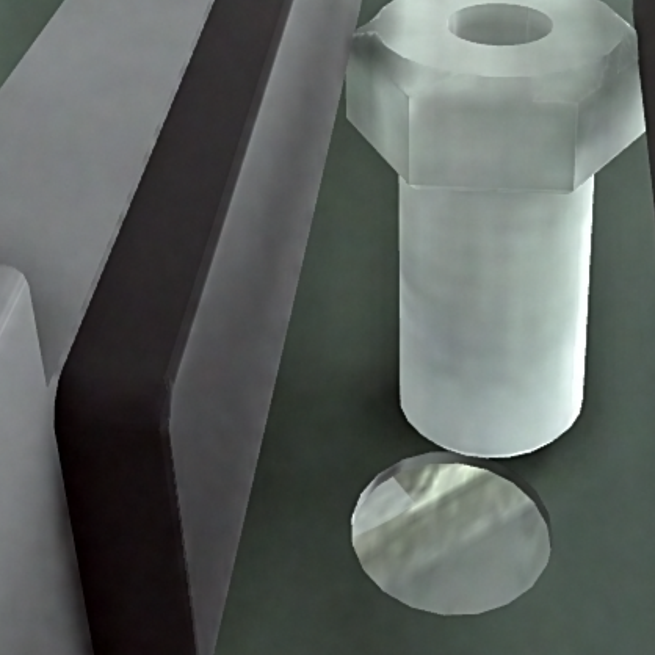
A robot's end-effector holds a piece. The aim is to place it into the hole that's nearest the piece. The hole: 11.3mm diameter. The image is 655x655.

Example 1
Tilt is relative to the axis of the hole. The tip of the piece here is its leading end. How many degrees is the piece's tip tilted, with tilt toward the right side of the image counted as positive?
5°
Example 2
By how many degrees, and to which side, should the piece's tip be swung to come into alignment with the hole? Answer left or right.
5 degrees, left
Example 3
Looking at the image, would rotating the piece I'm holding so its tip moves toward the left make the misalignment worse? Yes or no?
No
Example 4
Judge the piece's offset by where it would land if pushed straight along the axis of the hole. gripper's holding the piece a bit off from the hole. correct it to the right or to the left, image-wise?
to the left
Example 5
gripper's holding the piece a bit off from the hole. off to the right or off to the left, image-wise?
to the right
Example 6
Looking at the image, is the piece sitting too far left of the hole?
No
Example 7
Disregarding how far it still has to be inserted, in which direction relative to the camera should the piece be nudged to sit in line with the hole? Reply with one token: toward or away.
toward
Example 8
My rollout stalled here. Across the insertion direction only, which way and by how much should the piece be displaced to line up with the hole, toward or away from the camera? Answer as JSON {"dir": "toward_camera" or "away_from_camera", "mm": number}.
{"dir": "toward_camera", "mm": 8}
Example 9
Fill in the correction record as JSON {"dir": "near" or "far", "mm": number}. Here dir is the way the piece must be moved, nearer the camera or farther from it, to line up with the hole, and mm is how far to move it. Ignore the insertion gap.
{"dir": "near", "mm": 8}
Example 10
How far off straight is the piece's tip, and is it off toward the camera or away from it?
7°, toward the camera
